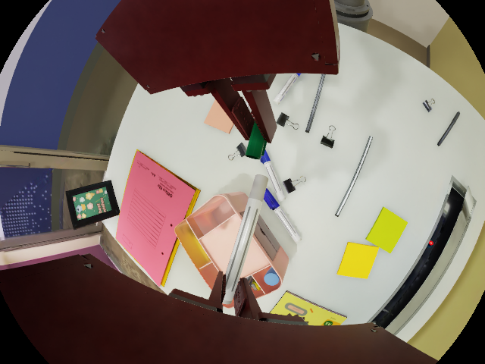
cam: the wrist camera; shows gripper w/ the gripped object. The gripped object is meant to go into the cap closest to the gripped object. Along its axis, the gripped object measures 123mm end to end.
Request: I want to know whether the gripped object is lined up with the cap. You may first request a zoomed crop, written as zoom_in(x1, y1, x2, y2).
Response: zoom_in(210, 130, 310, 230)
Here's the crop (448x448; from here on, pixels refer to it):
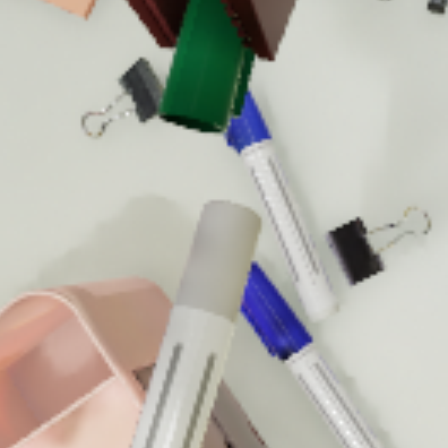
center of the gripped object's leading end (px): (233, 212)
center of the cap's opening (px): (192, 124)
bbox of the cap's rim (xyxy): [161, 114, 223, 133]
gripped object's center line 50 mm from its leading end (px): (167, 438)
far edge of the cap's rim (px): (192, 129)
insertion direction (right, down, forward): [0.24, -0.97, 0.02]
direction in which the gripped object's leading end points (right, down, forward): [0.29, -0.92, 0.28]
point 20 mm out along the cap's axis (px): (170, 210)
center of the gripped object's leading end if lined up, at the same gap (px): (173, 199)
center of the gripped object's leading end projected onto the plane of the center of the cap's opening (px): (252, 134)

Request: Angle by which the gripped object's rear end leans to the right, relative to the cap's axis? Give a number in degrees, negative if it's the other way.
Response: -2.4

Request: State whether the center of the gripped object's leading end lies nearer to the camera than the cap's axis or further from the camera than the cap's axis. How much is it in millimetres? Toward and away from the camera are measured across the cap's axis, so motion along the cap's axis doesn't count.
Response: Hard to tell from this view: somewhere between 22.0 mm nearer and 3.0 mm nearer. A closer look or another angle would help.

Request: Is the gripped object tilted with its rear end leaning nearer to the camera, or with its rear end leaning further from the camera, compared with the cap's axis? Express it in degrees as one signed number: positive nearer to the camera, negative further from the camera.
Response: +15.1

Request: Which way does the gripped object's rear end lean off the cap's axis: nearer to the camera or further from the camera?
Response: nearer
